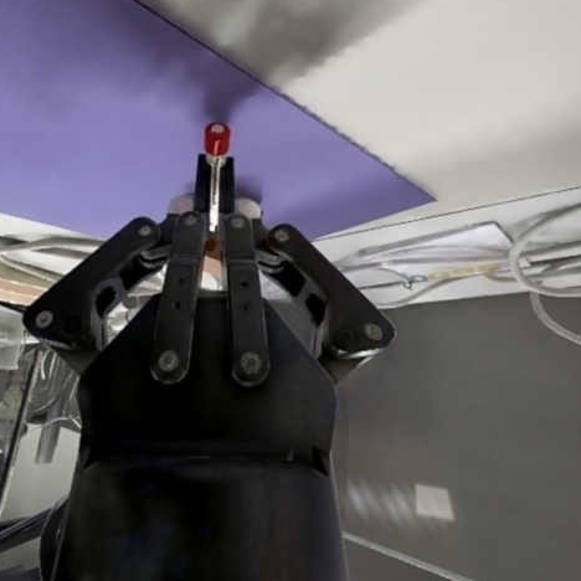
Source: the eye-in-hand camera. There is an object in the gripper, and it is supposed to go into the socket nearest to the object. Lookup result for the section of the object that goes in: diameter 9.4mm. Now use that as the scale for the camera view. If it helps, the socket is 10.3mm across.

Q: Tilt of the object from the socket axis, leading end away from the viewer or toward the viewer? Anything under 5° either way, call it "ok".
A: toward
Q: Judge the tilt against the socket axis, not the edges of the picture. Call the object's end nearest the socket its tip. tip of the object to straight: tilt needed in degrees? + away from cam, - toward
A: +9°
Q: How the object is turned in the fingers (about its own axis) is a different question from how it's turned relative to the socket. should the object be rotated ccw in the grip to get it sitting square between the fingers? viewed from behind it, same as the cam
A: yes
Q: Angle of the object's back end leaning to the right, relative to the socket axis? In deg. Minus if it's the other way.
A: -9
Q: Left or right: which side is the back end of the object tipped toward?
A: Left
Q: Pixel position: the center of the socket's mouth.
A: (209, 244)
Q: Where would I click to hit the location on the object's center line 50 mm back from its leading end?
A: (215, 176)
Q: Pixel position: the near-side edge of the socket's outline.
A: (207, 251)
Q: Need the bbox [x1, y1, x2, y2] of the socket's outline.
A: [202, 237, 217, 251]
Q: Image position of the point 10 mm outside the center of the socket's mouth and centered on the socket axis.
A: (211, 239)
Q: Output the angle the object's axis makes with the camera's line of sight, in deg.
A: 34°
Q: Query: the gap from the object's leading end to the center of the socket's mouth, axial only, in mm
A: 27 mm
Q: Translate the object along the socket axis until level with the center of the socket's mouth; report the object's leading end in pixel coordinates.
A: (207, 244)
